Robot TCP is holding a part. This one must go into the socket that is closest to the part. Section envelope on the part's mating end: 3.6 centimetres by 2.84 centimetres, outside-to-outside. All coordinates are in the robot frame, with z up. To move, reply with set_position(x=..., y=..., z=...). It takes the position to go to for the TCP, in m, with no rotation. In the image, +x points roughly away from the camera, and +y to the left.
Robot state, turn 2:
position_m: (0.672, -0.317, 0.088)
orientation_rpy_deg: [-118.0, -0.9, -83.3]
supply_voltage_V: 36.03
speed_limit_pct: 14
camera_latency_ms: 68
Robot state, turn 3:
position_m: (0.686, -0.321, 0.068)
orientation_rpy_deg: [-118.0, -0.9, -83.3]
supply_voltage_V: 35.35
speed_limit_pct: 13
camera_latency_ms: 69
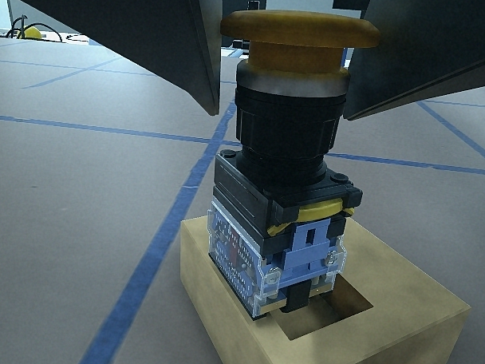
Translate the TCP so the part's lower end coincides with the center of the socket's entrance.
set_position(x=0.687, y=-0.331, z=0.066)

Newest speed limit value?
13%

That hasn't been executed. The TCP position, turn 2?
(0.672, -0.317, 0.088)
